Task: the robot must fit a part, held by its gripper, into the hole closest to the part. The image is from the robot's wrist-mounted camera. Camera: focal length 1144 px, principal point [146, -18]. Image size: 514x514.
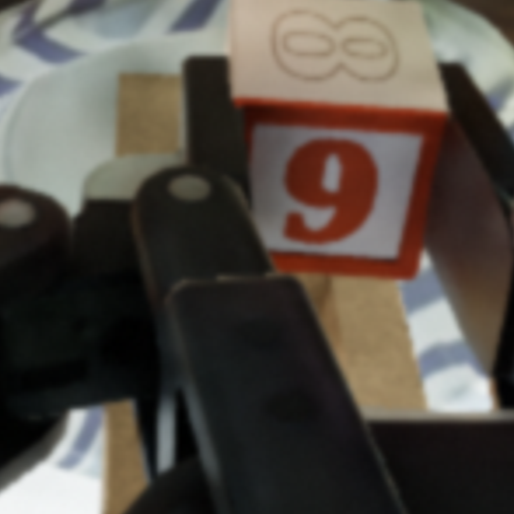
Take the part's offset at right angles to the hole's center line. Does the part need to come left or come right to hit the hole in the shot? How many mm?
Left, 5 mm
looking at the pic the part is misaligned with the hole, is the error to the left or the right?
to the right
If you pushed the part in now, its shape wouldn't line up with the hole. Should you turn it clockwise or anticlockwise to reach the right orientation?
Turn it anticlockwise.
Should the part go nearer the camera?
No
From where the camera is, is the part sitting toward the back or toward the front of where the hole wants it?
front
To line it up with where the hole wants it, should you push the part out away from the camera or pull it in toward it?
Push out
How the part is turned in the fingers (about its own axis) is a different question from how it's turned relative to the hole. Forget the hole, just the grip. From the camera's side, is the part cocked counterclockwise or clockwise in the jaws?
clockwise
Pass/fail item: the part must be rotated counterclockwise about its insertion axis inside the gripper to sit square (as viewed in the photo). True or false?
True
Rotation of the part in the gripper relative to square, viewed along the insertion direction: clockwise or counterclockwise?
Clockwise
